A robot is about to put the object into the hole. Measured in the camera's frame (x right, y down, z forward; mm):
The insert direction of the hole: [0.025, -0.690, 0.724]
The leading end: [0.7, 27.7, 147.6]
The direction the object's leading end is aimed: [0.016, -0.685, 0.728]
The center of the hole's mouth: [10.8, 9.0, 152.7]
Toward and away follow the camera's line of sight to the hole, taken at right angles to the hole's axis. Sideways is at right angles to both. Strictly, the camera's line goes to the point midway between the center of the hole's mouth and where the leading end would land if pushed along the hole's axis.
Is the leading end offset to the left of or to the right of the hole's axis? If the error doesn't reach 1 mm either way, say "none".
Left
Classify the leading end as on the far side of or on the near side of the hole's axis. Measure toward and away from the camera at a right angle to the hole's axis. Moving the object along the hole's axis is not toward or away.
Far side
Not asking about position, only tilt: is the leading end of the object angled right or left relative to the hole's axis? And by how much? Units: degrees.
Left, 0.5°
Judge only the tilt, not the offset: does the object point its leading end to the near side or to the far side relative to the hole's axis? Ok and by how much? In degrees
Far side, 0.4°
